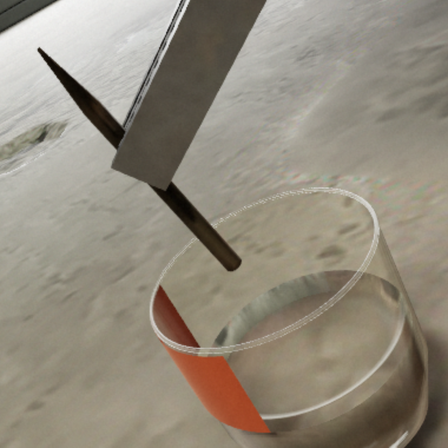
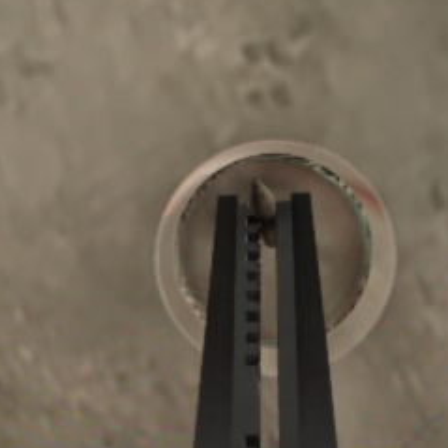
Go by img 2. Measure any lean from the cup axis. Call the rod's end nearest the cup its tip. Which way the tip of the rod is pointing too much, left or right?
It points too much to the right.

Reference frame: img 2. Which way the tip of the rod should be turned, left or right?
It should be turned to the left.

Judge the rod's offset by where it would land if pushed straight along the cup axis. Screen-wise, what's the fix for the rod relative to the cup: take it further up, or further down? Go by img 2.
Take it further down on the screen.

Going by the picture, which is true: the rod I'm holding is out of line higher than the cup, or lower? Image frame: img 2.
higher

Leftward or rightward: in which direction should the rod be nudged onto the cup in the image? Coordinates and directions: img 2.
Rightward

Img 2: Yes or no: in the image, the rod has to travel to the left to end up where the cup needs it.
No

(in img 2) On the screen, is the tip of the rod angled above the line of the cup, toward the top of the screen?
No

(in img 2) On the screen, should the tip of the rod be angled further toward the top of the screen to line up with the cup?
Yes
